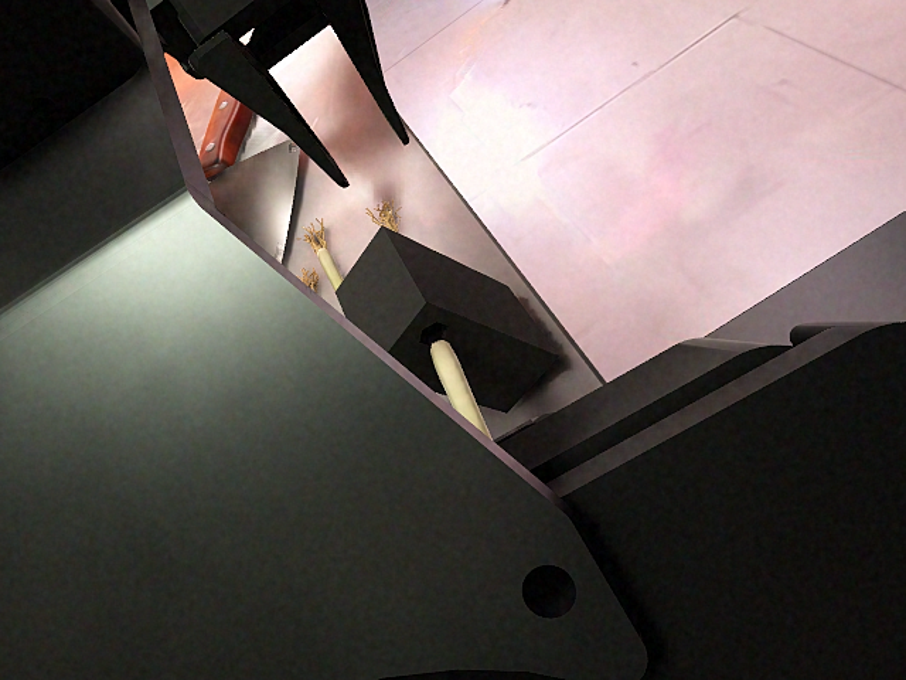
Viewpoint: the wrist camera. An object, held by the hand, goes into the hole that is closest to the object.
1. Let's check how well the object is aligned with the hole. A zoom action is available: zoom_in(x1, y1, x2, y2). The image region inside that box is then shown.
zoom_in(380, 250, 530, 400)
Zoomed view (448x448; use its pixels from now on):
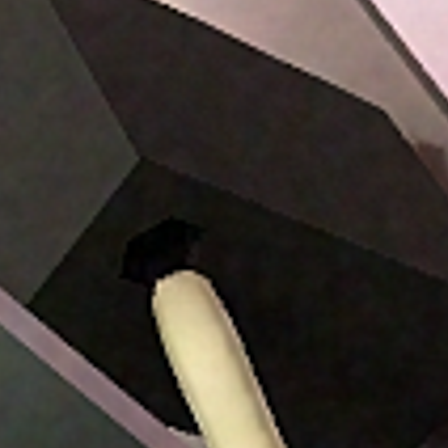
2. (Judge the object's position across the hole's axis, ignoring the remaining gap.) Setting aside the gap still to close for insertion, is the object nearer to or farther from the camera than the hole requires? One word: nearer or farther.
farther
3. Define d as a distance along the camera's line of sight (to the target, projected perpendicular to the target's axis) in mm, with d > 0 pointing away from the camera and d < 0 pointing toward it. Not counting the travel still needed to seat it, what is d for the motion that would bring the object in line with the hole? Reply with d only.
-2
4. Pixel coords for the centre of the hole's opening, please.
[162, 253]
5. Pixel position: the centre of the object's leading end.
[175, 282]
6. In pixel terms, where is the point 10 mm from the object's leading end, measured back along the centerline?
[205, 352]
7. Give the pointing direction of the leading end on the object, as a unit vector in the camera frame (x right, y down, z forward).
[-0.31, -0.67, 0.68]
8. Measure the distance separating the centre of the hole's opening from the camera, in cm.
19.4 cm
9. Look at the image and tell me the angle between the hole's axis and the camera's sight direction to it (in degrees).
46.5
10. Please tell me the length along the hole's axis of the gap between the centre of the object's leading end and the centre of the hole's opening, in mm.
2
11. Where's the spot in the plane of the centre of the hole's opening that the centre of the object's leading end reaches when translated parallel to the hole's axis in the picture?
[166, 266]
